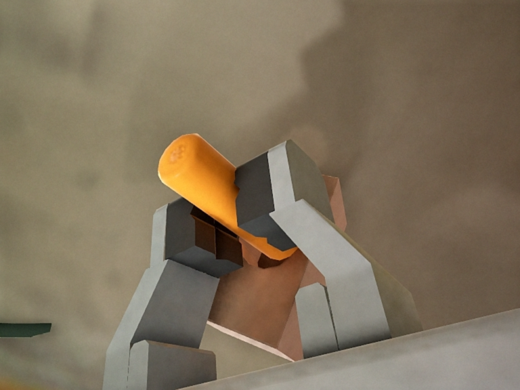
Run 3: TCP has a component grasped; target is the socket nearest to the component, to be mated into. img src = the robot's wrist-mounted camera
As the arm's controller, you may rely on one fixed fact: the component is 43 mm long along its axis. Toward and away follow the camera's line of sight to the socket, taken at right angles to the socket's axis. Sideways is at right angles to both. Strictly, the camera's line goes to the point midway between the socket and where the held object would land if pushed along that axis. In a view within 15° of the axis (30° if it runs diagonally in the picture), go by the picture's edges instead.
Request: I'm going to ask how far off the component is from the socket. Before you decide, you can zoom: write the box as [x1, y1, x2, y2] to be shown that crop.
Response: [170, 110, 370, 310]
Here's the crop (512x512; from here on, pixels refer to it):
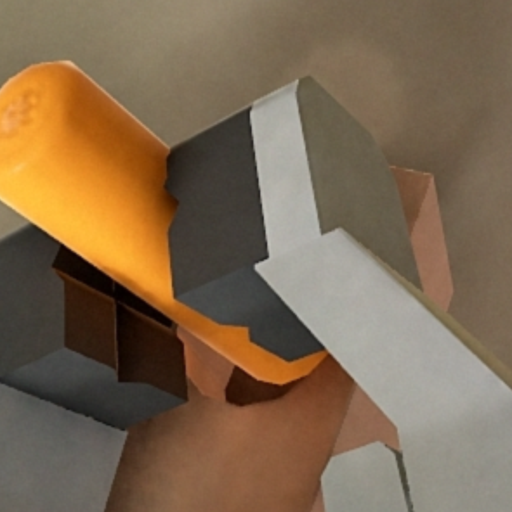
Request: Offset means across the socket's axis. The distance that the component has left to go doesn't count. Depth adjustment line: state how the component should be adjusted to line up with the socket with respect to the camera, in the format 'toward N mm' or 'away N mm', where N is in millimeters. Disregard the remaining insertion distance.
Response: away 5 mm
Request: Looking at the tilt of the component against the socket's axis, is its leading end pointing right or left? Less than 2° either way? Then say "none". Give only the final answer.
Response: Right
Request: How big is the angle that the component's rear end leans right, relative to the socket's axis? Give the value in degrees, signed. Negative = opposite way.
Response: -15
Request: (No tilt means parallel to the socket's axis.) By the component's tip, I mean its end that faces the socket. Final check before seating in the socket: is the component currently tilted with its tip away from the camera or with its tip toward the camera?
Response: It is tilted with its tip 16° toward the camera.
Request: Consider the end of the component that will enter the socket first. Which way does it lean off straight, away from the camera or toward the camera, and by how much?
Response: Toward the camera, 16°
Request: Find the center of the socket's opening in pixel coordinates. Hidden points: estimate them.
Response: (250, 331)
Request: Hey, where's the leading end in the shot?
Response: (296, 335)
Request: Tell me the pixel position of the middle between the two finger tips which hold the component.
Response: (167, 185)
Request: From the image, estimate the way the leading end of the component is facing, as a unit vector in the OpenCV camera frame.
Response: [0.58, 0.50, 0.64]
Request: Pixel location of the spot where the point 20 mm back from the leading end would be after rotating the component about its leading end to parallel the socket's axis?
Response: (252, 253)
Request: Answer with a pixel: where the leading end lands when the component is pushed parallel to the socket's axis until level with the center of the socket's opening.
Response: (301, 343)
